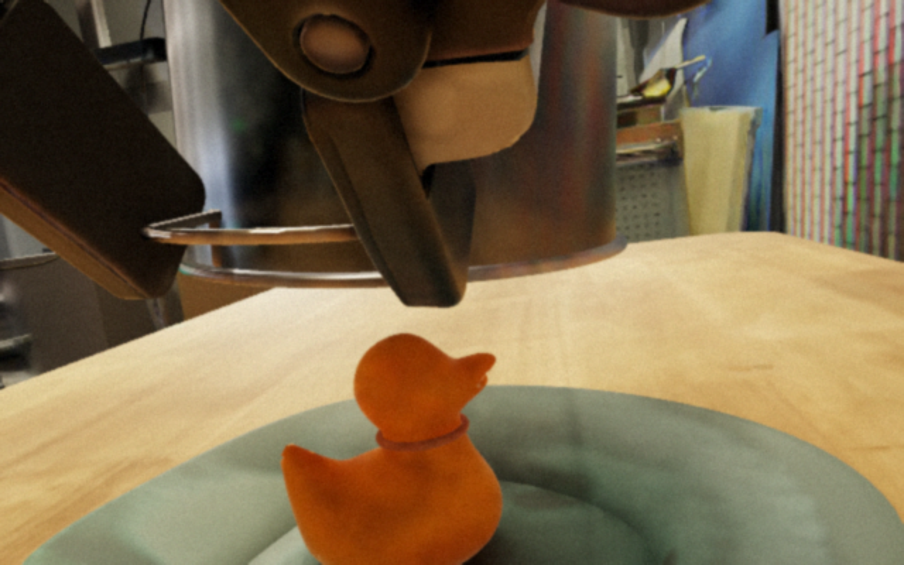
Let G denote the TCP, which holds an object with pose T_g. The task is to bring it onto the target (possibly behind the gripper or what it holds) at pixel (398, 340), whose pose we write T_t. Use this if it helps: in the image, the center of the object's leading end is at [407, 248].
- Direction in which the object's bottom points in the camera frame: [0.04, 0.98, 0.19]
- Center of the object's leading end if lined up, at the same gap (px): [384, 251]
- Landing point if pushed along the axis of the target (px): [420, 336]

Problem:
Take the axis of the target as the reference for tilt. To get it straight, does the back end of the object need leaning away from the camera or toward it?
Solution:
Away from the camera

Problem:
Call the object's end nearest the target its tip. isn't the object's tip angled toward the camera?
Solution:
no

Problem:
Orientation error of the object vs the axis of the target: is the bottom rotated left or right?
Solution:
Left

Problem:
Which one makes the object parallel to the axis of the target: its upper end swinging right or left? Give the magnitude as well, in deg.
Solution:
5 degrees left
